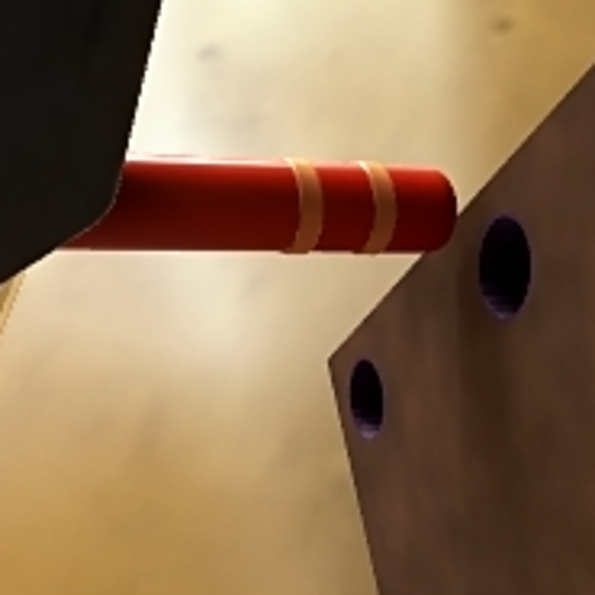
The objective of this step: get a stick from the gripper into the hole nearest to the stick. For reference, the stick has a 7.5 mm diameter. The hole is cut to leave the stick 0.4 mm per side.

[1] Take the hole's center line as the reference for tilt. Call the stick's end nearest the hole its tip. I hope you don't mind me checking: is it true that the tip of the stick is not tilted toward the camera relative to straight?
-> Yes
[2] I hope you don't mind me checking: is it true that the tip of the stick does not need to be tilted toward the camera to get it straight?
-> No
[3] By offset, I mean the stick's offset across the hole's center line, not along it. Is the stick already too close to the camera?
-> No
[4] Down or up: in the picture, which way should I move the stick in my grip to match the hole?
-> down
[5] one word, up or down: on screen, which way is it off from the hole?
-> up
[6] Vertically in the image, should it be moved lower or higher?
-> Lower
